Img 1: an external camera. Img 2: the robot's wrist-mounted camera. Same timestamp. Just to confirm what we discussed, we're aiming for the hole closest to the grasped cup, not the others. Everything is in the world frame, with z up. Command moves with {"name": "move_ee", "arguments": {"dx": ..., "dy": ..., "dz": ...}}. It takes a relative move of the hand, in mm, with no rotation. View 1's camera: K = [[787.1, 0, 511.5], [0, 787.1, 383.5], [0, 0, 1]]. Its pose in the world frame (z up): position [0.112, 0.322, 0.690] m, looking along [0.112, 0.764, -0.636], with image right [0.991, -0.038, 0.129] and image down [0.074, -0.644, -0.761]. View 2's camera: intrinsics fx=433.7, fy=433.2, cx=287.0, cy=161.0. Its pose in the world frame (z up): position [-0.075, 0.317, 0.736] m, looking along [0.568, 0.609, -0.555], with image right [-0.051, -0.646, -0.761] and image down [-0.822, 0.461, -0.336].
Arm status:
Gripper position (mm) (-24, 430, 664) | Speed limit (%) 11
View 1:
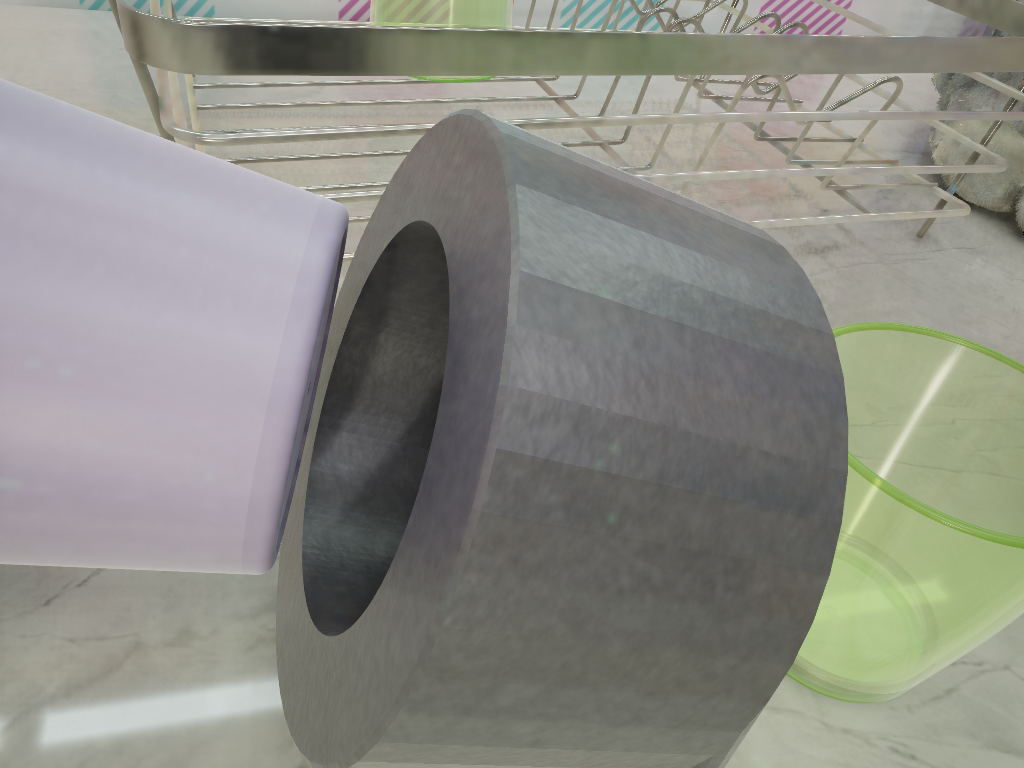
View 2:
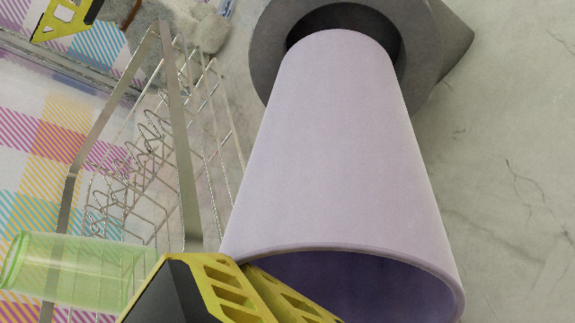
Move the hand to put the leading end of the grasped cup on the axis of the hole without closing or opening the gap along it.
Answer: {"name": "move_ee", "arguments": {"dx": 0, "dy": -4, "dz": -1}}
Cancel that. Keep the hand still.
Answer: {"name": "move_ee", "arguments": {"dx": 0, "dy": 0, "dz": 0}}
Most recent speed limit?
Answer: 11%
